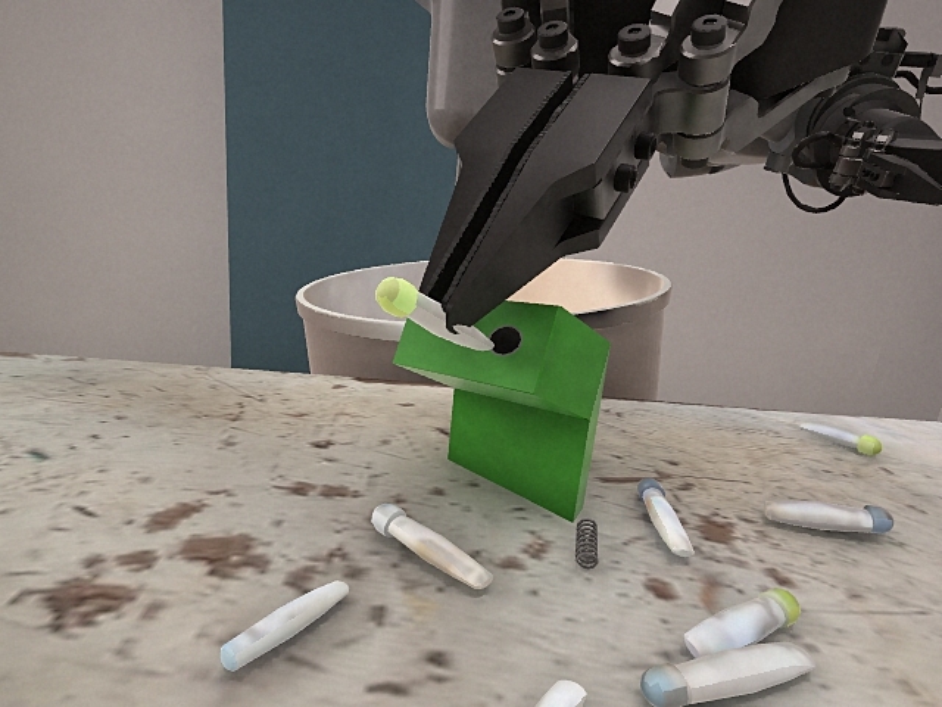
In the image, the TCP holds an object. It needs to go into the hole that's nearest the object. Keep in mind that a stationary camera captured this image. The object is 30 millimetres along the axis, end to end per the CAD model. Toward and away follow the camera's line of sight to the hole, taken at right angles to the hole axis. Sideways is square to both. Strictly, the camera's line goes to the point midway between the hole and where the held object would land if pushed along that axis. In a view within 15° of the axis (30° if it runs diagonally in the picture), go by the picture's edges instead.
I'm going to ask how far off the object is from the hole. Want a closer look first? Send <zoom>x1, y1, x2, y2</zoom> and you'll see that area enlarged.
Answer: <zoom>310, 210, 540, 440</zoom>
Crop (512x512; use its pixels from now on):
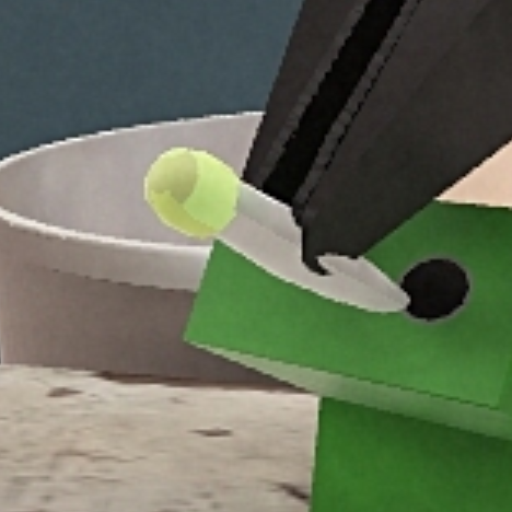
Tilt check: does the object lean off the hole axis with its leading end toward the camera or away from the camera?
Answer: Away
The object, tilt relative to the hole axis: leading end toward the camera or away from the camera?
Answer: Away
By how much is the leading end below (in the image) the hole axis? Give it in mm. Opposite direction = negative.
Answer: +3
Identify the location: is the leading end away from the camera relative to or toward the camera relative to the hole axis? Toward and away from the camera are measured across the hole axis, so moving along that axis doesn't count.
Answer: Away
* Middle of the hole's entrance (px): [433, 289]
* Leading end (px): [386, 301]
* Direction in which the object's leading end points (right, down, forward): [0.52, 0.28, 0.80]
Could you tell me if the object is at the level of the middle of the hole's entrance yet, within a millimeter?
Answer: No
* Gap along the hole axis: 4 mm
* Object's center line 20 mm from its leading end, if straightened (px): [233, 221]
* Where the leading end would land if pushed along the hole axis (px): [410, 314]
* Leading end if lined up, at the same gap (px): [409, 276]
